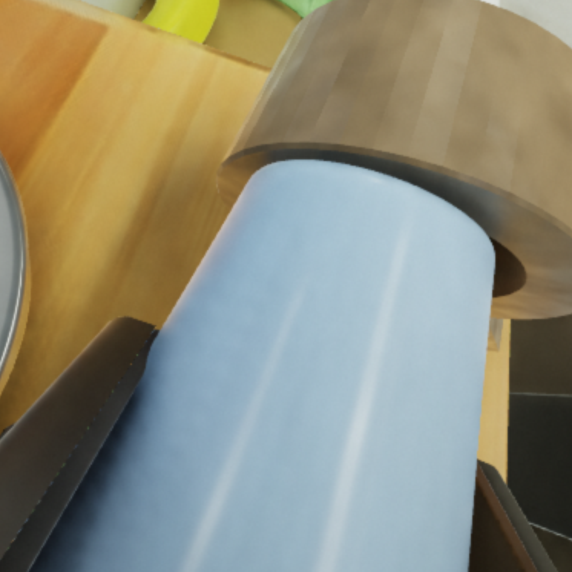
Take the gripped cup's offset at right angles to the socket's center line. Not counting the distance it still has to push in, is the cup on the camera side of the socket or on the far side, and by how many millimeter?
On the camera side, 13.6 mm.
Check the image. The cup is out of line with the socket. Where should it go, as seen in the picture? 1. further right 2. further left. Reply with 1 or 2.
1
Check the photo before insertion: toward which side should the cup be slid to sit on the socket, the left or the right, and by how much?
The right, 5.8 mm
